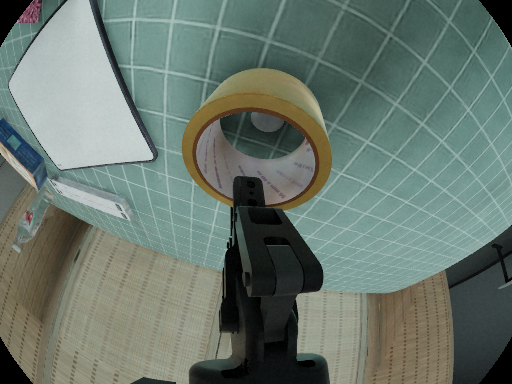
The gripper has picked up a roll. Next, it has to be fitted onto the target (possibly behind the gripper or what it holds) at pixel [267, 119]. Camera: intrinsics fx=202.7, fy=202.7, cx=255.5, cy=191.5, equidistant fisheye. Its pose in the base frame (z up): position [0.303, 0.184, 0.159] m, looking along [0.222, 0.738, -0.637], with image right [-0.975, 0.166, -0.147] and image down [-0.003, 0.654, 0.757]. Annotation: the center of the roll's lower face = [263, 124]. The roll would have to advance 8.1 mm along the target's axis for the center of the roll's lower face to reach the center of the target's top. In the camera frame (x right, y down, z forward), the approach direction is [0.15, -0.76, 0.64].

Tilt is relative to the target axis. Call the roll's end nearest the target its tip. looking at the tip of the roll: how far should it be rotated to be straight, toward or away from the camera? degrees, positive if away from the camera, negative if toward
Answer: -2°
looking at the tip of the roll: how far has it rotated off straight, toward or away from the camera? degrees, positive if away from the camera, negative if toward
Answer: +2°
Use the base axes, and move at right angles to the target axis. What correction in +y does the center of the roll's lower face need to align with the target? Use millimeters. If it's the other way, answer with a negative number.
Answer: 0
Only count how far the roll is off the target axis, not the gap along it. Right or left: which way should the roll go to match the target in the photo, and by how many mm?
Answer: Right, 2 mm
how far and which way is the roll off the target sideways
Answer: 2 mm left
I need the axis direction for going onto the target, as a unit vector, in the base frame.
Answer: [0.00, 0.00, -1.00]
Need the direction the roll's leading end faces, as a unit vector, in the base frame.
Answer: [0.02, 0.03, -1.00]
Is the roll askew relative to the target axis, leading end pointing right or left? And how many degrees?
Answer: 0 degrees
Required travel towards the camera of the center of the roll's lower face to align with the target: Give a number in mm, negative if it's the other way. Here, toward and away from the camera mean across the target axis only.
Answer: 1
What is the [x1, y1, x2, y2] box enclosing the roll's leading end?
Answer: [208, 68, 321, 167]
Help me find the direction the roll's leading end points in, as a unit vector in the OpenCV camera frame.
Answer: [0.14, -0.74, 0.66]
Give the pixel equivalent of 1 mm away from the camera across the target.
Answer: 1.0
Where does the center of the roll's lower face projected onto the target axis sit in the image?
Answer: [266, 123]
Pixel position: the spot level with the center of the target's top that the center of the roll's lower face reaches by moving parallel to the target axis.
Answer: [264, 119]
